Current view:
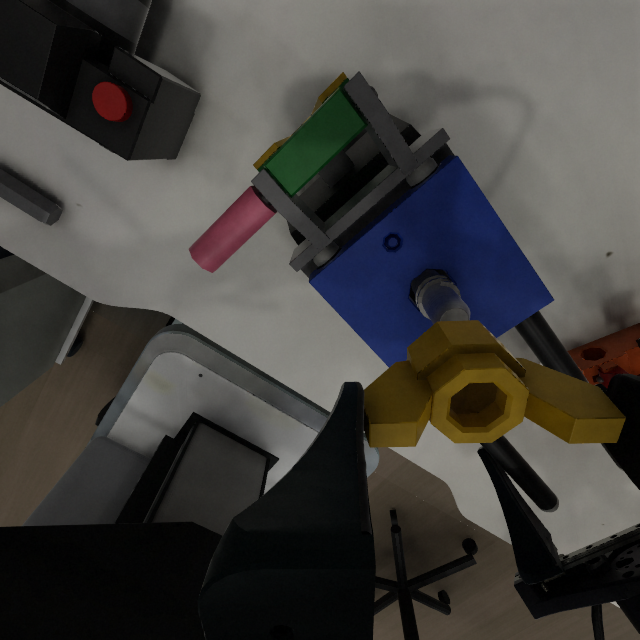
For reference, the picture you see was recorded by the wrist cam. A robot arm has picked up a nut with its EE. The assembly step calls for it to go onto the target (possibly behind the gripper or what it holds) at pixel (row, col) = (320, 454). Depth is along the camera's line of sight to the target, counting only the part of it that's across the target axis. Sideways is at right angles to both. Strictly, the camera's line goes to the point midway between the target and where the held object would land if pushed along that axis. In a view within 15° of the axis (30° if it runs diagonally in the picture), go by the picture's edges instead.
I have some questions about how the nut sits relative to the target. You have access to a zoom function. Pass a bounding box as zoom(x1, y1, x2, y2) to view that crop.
zoom(370, 310, 550, 490)
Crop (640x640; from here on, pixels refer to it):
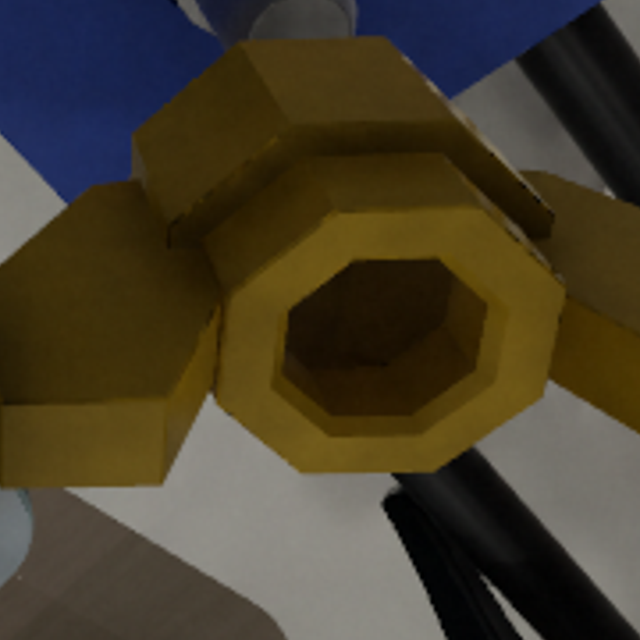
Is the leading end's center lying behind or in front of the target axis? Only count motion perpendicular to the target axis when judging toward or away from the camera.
Behind
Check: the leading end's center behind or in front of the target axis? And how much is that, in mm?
Behind, 1 mm
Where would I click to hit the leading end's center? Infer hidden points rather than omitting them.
(292, 184)
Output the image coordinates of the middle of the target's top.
(299, 38)
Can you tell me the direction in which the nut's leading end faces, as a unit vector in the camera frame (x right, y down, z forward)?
[0.03, -0.41, 0.91]
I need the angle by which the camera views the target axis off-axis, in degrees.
30.8°
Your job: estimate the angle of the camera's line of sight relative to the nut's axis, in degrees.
35.3°
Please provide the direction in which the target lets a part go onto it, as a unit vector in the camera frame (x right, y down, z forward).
[0.02, -0.42, 0.91]
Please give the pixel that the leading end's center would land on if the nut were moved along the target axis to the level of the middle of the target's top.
(234, 86)
